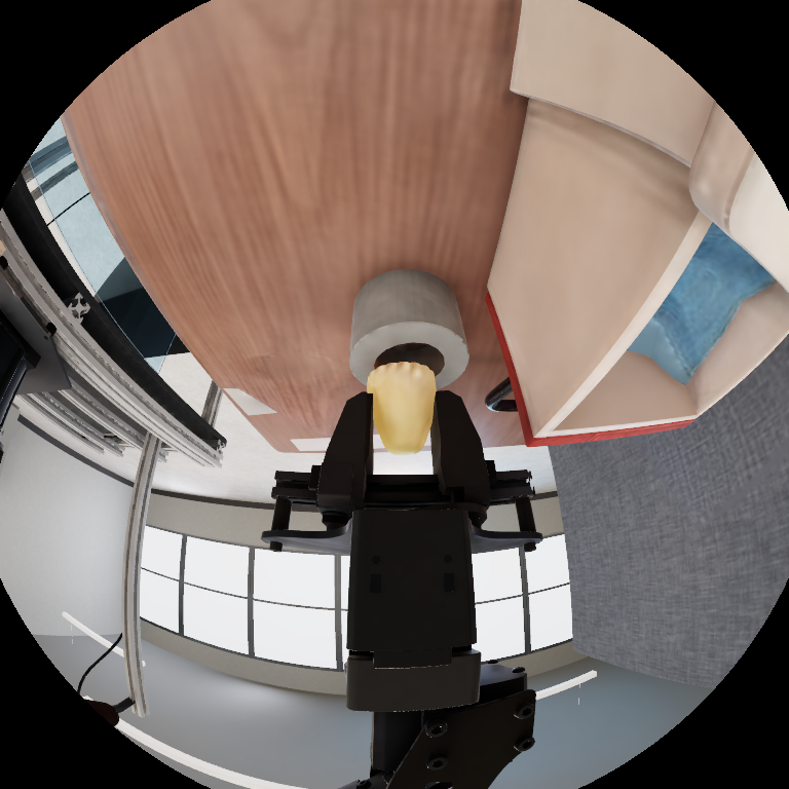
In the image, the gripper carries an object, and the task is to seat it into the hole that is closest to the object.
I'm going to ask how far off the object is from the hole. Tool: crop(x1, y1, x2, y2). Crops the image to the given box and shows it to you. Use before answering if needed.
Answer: crop(310, 320, 480, 490)
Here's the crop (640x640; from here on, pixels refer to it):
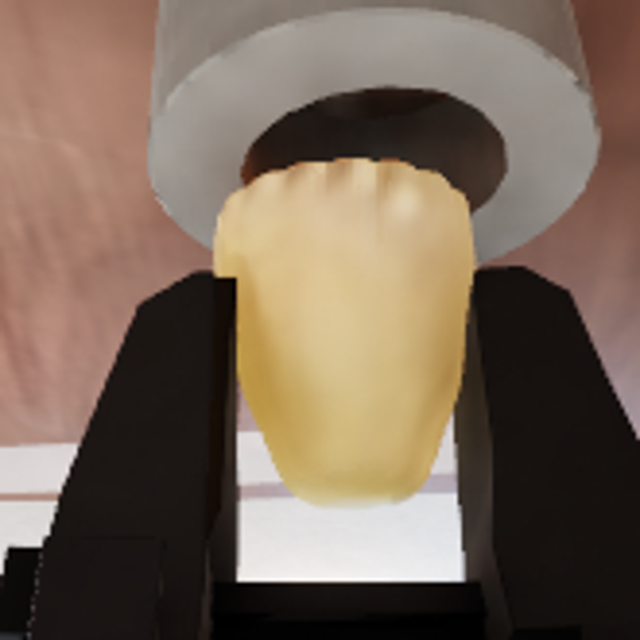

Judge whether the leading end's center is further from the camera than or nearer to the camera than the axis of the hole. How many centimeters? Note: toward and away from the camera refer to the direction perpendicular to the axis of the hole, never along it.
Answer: 0.35 cm further

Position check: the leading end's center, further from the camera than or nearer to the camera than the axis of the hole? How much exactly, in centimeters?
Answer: 0.35 cm further

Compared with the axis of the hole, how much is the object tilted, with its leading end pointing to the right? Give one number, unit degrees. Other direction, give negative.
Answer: 1.2

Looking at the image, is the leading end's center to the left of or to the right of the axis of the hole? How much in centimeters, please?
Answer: 0.42 cm left

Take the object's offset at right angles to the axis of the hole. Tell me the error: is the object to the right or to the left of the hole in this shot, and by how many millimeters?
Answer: To the left, 4.2 millimeters

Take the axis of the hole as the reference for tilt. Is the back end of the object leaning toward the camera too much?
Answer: No

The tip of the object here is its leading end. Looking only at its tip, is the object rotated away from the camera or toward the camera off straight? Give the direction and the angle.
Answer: Toward the camera, 5.6°

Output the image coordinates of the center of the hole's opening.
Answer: x=375, y=171

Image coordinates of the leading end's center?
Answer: x=344, y=215

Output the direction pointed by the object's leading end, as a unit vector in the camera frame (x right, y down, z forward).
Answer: [-0.01, -0.90, 0.43]

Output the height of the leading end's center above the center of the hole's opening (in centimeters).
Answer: 0.41

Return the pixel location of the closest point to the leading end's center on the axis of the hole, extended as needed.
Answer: x=377, y=197

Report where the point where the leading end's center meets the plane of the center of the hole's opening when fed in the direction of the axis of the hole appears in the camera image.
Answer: x=342, y=189

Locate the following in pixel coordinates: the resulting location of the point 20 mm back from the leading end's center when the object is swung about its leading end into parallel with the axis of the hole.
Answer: x=351, y=357
